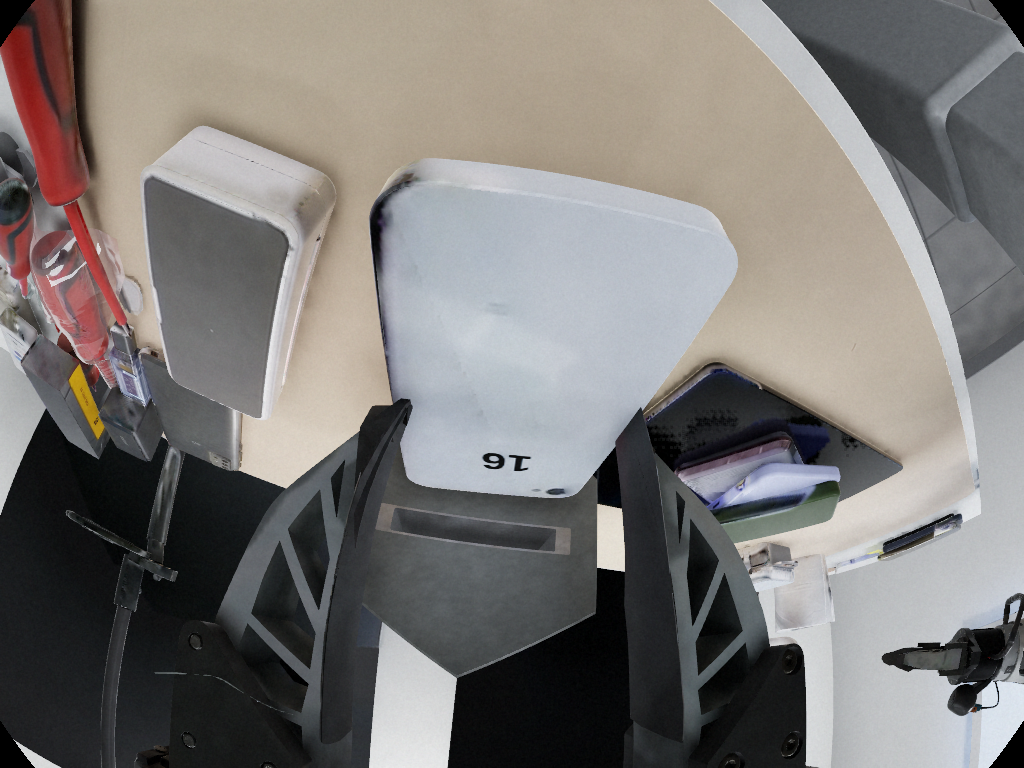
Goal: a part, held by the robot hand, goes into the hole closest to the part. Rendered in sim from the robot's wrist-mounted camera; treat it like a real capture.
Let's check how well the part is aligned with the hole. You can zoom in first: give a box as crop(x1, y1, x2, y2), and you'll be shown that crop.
crop(270, 150, 770, 650)
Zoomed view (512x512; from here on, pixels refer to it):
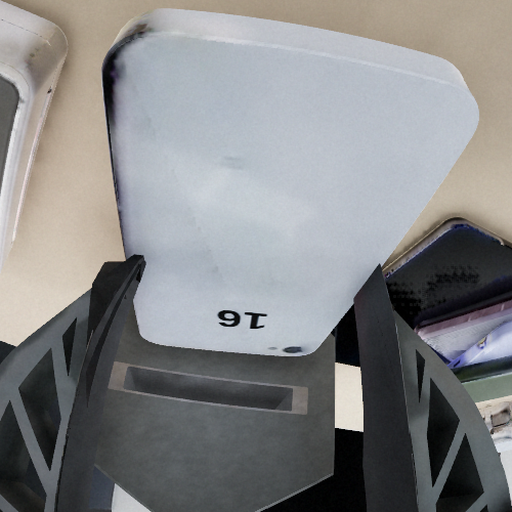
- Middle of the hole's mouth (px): x=208, y=390
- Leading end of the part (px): x=227, y=341
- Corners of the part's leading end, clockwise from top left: x=155, y=323, x=298, y=336, x=299, y=357, x=152, y=344
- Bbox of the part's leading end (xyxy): [152, 323, 299, 357]
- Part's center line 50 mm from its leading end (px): x=247, y=268
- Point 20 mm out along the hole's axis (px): x=211, y=373
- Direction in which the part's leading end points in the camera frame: [-0.14, 0.56, 0.81]
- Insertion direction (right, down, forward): [-0.13, 0.57, 0.81]
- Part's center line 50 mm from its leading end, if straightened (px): x=245, y=266
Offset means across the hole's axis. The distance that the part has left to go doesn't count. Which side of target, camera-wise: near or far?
Far.
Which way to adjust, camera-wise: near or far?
Near.
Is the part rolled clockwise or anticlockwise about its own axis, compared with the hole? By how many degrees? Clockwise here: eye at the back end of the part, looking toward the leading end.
Anticlockwise, 2.7°
